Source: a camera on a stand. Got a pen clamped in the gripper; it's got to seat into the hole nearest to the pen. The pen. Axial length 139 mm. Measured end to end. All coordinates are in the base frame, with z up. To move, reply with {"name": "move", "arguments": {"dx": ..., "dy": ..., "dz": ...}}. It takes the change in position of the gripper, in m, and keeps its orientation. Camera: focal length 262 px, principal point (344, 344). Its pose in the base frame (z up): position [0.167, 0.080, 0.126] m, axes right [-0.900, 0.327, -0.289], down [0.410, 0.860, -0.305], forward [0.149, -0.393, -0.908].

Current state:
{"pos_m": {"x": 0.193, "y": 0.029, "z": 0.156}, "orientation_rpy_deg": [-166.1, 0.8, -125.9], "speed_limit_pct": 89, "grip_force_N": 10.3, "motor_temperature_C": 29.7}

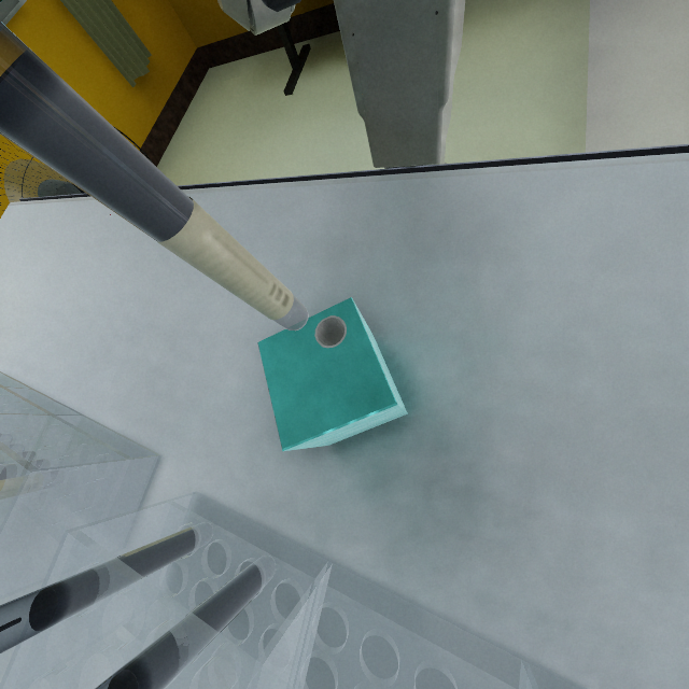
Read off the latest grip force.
10.3 N
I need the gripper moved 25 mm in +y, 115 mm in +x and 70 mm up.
{"name": "move", "arguments": {"dx": 0.115, "dy": 0.025, "dz": 0.070}}
